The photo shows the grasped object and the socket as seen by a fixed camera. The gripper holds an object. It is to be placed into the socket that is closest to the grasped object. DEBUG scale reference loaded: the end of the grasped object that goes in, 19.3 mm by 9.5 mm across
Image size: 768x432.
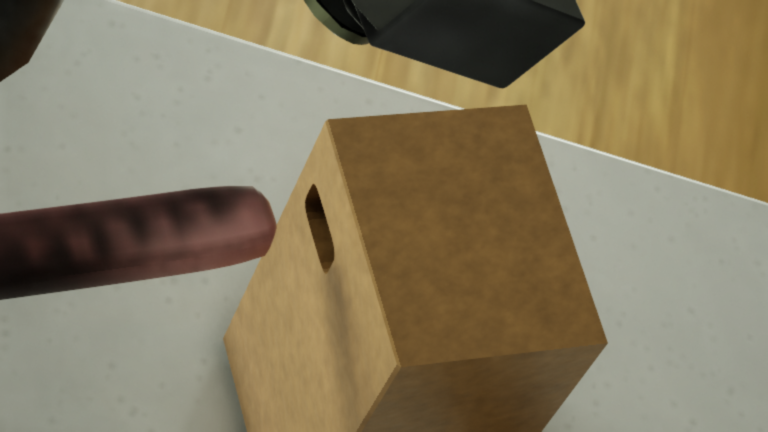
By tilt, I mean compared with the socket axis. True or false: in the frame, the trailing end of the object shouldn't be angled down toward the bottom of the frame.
True
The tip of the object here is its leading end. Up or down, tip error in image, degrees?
Up 4°
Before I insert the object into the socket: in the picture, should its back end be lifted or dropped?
Lifted
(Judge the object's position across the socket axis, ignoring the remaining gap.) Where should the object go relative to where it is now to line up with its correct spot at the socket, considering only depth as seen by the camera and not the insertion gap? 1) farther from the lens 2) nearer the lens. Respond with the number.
1
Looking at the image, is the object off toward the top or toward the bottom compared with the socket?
It's off toward the top of the image.
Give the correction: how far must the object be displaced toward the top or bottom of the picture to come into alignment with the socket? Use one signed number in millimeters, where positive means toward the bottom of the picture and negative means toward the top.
+3.6 mm
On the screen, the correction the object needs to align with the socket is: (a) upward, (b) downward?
(b) downward
